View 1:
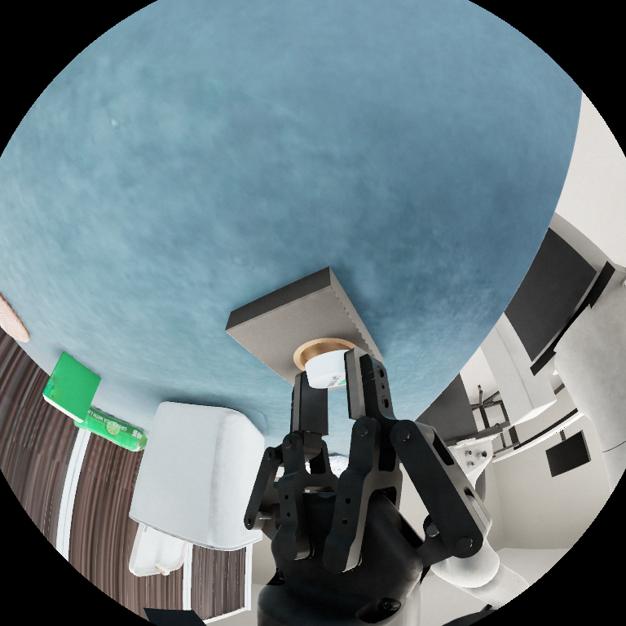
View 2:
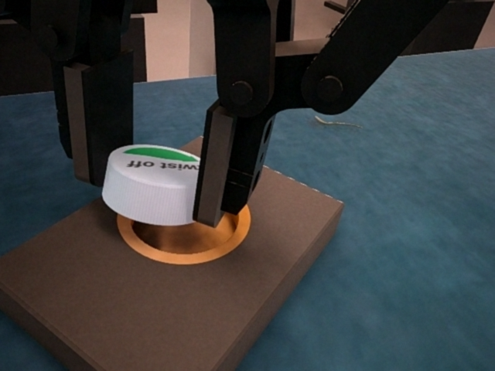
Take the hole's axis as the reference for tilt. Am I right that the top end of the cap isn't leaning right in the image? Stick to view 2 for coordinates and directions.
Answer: No

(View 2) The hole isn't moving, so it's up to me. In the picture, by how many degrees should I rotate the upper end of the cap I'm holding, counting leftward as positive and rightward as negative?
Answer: 10°

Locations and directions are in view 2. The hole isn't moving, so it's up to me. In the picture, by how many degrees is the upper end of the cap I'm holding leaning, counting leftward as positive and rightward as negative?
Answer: -10°

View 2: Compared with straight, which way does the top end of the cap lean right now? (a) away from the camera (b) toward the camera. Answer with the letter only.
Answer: a

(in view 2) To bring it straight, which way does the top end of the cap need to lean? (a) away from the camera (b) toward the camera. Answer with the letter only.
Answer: b

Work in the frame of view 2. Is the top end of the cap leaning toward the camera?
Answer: No

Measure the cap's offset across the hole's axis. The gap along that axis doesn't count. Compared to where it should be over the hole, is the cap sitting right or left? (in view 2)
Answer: left
